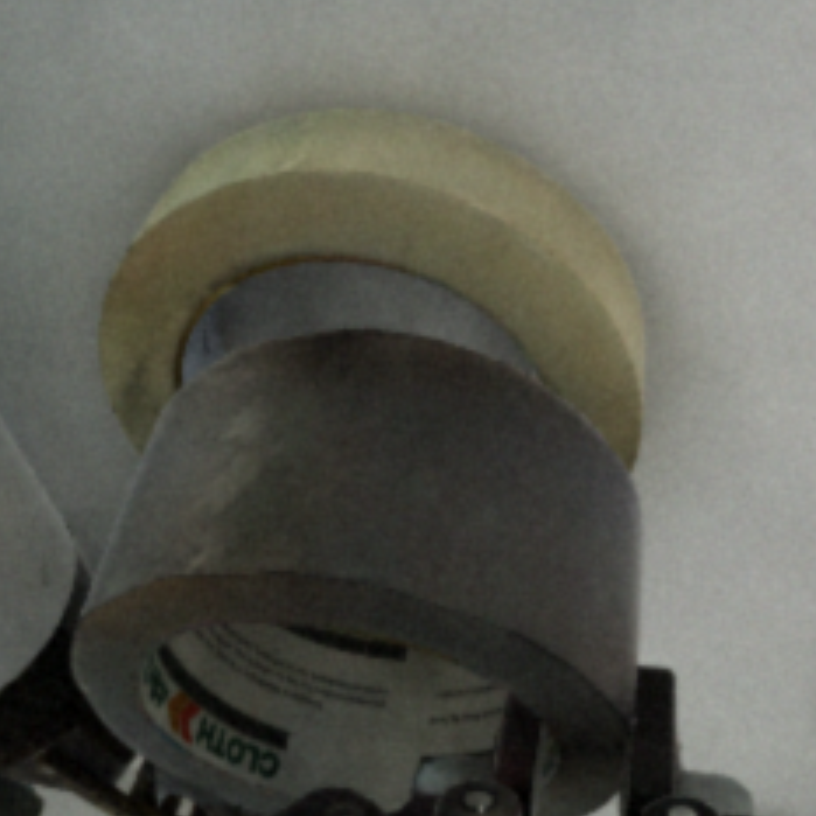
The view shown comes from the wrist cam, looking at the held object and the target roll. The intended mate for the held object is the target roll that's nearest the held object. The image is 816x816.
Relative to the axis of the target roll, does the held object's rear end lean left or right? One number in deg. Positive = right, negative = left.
2

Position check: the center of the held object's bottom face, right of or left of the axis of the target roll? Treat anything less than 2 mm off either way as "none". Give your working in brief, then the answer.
Leading end at (390, 514), target roll at (360, 416)
Gap along the axis ≈ 15.9 mm
Pushed straight on, it lands at (405, 459)
Its miss has a component of 55.2 px right
Scale that way ≈ 4.77 px/mm
Offset = 55.2 / 4.77 = 11.6 mm
=> Right

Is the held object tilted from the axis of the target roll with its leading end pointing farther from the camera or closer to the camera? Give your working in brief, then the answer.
If it were straight, the held object would be seen about 50° from end-on
It's seen about 53° from end-on
Its rear end leans 53 - 50 = 3° farther from the camera, so its leading end points closer to the camera
=> Closer

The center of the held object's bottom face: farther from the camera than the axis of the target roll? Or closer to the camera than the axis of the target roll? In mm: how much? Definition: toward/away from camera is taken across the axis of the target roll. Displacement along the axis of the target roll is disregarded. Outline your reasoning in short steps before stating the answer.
Leading end at (390, 514), target roll at (360, 416)
Gap along the axis ≈ 15.9 mm
Pushed straight on, it lands at (405, 459)
Its miss has a component of 28.5 px farther from the camera
Scale that way ≈ 3.28 px/mm
Offset = 28.5 / 3.28 = 8.7 mm
=> Farther, 8.7 mm

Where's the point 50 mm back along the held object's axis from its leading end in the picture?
(344, 734)

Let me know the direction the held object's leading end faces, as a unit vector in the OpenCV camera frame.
[0.12, -0.72, 0.68]

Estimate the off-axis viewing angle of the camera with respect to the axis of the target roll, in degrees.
46°
